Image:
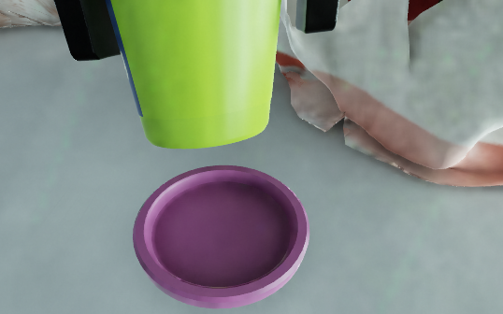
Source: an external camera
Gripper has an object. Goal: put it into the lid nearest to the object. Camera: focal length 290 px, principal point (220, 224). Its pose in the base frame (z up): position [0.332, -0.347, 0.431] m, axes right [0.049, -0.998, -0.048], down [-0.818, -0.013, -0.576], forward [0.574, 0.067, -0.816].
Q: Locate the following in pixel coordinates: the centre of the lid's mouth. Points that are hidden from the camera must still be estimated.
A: (219, 221)
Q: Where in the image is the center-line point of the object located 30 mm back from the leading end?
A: (191, 12)
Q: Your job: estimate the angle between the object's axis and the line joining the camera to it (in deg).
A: 76 degrees
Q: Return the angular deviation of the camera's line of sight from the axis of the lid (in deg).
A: 36 degrees
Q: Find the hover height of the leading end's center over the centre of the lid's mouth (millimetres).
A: 11.3 mm
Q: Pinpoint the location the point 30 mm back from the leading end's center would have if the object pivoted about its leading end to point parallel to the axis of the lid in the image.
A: (195, 19)
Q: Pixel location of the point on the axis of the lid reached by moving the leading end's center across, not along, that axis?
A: (217, 195)
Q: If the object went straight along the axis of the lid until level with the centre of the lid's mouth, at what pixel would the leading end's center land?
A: (210, 158)
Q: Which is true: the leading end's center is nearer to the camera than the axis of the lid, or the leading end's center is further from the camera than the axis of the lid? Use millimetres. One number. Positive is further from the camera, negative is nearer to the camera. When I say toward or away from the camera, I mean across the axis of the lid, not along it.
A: 27.0
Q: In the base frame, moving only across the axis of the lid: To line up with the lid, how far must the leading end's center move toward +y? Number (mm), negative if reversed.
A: -4.7
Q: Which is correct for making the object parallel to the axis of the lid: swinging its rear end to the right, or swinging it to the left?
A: Right
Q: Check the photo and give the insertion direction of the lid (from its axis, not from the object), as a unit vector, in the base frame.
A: [0.00, 0.00, -1.00]
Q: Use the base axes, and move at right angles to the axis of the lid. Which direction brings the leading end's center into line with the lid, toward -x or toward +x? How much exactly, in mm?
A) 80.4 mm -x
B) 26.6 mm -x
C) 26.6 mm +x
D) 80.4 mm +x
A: B
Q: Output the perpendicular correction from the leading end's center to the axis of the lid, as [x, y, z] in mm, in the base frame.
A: [-26.6, -4.7, 0.0]
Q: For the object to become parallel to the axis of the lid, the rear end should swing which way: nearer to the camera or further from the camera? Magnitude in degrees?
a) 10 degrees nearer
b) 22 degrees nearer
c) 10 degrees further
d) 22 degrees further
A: b
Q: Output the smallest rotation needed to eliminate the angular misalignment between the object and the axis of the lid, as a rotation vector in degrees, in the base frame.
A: [5, -22, 0]
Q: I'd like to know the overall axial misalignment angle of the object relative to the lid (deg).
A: 22 degrees
